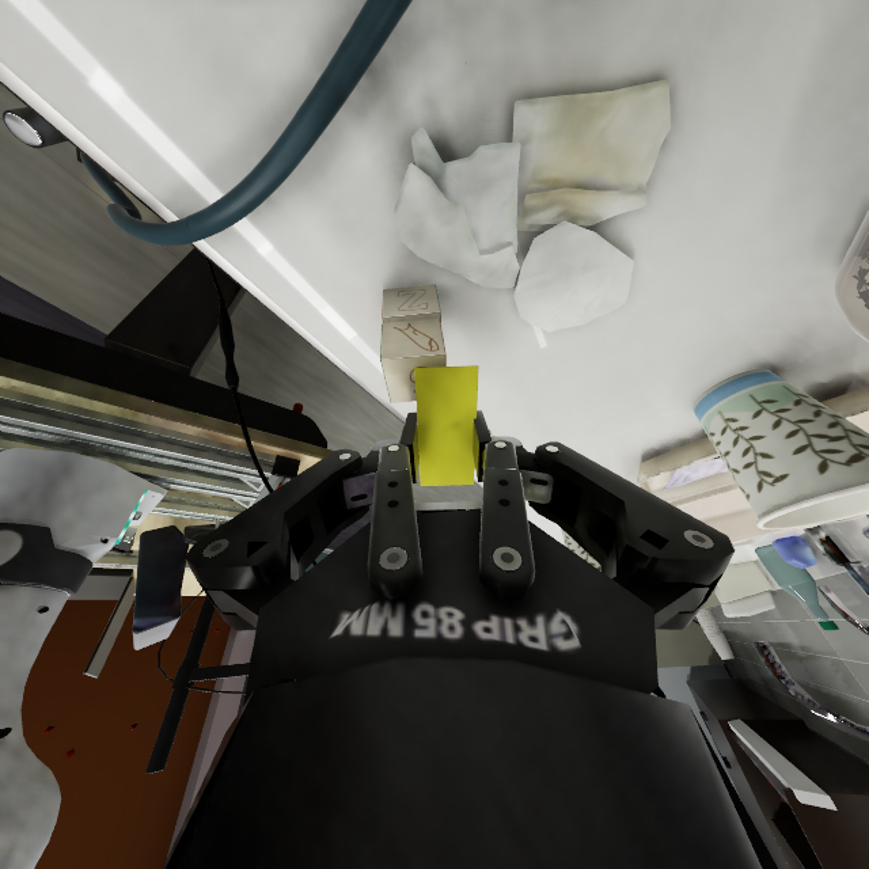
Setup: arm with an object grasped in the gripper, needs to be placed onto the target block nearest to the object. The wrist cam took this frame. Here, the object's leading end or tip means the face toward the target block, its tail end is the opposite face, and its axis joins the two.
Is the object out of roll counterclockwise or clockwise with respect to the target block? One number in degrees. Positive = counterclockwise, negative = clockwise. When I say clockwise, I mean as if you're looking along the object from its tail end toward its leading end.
-1

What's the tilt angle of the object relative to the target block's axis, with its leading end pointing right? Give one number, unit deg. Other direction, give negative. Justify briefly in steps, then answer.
Leading end at [446, 414]
20 mm back along its center line: [447, 442]
If it were straight, that would be at [450, 444]
The difference has a component of 2.6 px left
At about 2.02 px/mm, that's 2.6 / 2.02 = 1.3 mm
Its tail end leans asin(1.3 / 20) = 4° that way, so its leading end points right
Answer: 4

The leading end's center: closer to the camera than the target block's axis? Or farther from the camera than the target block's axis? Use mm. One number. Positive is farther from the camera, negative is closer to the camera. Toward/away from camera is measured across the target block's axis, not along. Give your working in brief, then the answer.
Leading end at [446, 414], target block at [416, 380]
Gap along the axis ≈ 6.9 mm
Pushed straight on, it lands at [444, 404]
Its miss has a component of 26.9 px farther from the camera
Scale that way ≈ 1.35 px/mm
Offset = 26.9 / 1.35 = 19.9 mm
Answer: 19.9

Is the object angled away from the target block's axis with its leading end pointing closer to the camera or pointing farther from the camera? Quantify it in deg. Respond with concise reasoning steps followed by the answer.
Leading end at [446, 414]
20 mm back along its center line: [447, 442]
If it were straight, that would be at [450, 444]
The difference has a component of 2.5 px closer to the camera
At about 1.14 px/mm, that's 2.5 / 1.14 = 2.2 mm
Its tail end leans asin(2.2 / 20) = 6° that way, so its leading end points farther from the camera
Answer: 6 degrees farther

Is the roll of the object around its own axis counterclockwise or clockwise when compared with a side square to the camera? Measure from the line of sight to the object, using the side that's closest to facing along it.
Clockwise

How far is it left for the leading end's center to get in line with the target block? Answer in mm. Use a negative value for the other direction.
13.5

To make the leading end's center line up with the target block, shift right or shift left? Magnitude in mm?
13.5 mm left
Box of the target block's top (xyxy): [379, 353, 447, 404]
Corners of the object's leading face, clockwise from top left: [414, 367], [478, 365], [470, 449], [421, 450]
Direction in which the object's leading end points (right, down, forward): [-0.01, -0.74, 0.68]
